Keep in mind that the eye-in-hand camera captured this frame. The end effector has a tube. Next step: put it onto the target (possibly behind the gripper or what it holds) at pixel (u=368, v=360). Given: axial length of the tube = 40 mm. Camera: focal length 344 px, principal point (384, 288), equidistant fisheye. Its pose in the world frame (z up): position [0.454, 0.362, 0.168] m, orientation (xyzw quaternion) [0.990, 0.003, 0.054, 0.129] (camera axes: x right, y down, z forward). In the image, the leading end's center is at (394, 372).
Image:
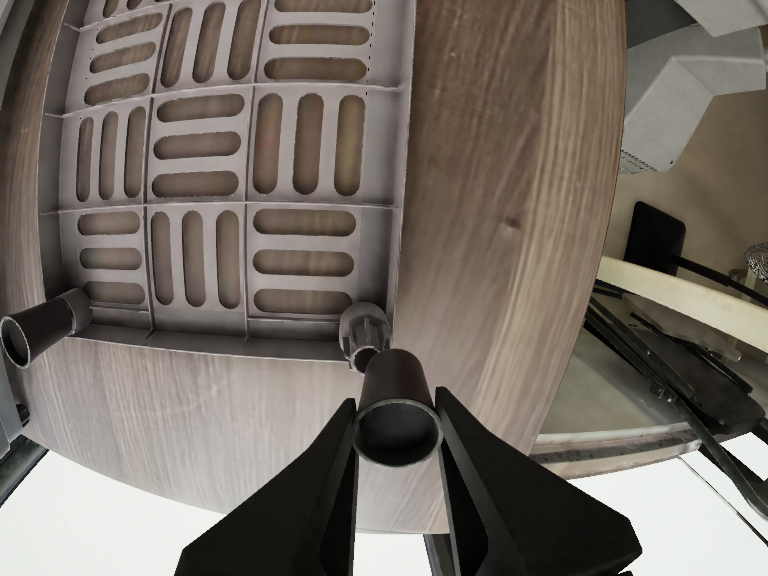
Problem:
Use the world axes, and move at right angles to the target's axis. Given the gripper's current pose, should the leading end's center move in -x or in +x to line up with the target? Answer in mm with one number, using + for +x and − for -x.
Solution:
-10.1
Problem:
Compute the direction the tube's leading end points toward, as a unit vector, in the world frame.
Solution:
[0.11, 0.00, -0.99]
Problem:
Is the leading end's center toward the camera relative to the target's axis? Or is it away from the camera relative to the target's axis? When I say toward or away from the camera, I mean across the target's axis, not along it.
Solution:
Away
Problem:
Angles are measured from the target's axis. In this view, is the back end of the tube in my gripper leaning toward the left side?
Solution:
Yes
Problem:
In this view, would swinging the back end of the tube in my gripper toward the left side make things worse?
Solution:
Yes
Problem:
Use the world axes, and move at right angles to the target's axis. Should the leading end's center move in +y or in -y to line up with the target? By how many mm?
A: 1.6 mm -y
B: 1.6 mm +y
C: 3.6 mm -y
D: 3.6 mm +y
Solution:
D
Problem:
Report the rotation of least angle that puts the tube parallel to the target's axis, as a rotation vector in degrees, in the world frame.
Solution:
[0, 6, 0]
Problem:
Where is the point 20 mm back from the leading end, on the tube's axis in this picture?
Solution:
(395, 400)
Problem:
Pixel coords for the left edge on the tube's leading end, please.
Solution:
(366, 376)
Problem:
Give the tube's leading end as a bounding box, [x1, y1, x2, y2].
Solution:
[365, 346, 422, 396]
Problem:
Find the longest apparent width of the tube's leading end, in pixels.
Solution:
57
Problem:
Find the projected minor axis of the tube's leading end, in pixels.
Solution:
49
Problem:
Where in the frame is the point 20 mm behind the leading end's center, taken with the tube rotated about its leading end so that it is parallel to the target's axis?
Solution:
(401, 400)
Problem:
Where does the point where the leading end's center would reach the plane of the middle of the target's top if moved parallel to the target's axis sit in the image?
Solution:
(392, 368)
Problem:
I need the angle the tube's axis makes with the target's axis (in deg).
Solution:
6
